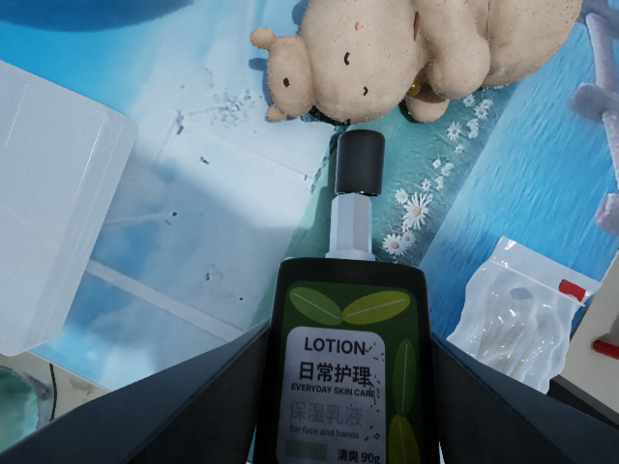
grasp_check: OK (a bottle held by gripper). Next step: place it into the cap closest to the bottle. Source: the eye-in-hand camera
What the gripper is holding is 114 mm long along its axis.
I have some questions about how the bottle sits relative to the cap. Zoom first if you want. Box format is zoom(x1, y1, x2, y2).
zoom(270, 160, 440, 330)
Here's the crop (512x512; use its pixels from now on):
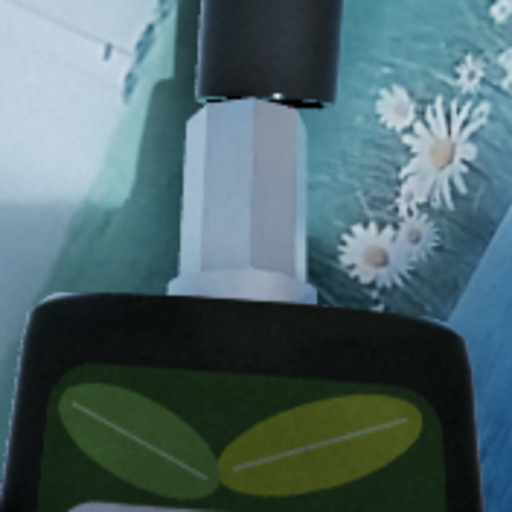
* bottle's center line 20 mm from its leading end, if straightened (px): (237, 267)
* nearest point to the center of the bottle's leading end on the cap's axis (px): (263, 130)
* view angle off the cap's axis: 85°

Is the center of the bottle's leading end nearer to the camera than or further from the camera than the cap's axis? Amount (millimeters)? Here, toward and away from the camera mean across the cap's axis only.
Unclear from this view: probably between 14.0 mm nearer and 7.0 mm further. I'd look again from closer, or from another side.
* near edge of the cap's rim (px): (266, 98)
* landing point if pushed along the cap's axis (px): (248, 96)

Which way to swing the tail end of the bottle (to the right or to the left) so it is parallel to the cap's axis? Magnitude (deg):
2° left
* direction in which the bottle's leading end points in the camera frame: [0.08, -0.94, 0.33]
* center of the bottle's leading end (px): (246, 125)
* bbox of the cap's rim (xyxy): [205, 97, 326, 109]
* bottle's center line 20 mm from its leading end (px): (242, 262)
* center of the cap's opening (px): (265, 103)

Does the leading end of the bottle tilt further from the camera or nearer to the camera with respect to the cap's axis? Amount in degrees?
22° further
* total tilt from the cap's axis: 22°
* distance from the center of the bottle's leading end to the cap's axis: 10.7 mm
